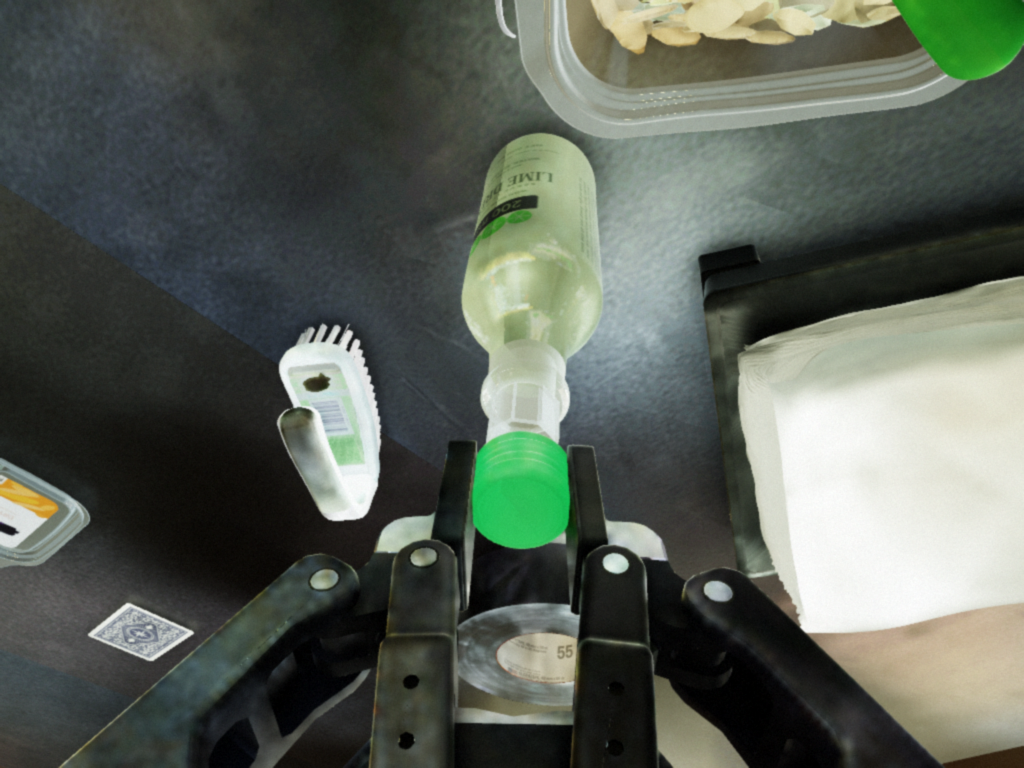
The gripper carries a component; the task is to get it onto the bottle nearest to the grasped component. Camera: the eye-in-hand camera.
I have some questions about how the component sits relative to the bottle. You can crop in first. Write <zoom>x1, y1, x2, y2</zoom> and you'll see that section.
<zoom>450, 400, 610, 560</zoom>
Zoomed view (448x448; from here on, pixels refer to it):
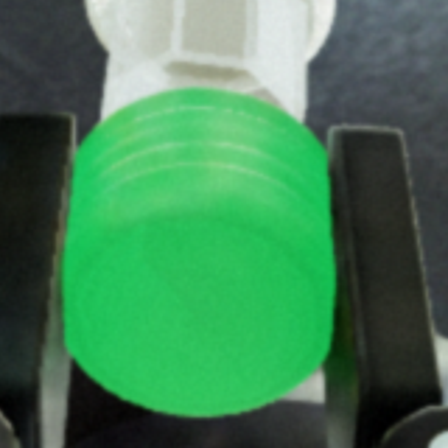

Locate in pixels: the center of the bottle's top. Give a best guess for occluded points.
x=200, y=124

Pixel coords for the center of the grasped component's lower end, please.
x=203, y=188

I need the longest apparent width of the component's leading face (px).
267 px

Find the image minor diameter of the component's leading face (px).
214 px

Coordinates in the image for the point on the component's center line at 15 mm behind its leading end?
x=197, y=294

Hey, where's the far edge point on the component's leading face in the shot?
x=196, y=292

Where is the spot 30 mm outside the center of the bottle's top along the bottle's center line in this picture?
x=181, y=388

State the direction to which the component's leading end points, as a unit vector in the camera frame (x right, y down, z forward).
[0.05, -0.50, 0.86]

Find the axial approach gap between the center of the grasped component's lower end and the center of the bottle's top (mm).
4.9 mm

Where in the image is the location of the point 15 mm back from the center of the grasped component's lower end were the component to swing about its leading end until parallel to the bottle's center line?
x=194, y=317

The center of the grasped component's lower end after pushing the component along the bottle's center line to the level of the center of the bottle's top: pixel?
x=205, y=150

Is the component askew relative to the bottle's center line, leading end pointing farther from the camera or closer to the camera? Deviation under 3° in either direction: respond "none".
farther

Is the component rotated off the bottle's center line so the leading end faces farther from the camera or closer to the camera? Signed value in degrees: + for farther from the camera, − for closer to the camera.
11

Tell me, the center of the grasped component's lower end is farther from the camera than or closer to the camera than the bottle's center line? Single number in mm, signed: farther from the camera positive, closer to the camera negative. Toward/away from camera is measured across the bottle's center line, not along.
3.5

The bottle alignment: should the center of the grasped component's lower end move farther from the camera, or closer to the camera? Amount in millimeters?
closer, 3.5 mm

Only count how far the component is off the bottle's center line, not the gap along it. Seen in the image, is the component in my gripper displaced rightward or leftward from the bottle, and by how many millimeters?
Rightward, 0.7 mm

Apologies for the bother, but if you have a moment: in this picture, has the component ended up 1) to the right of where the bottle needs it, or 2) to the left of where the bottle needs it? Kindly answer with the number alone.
1
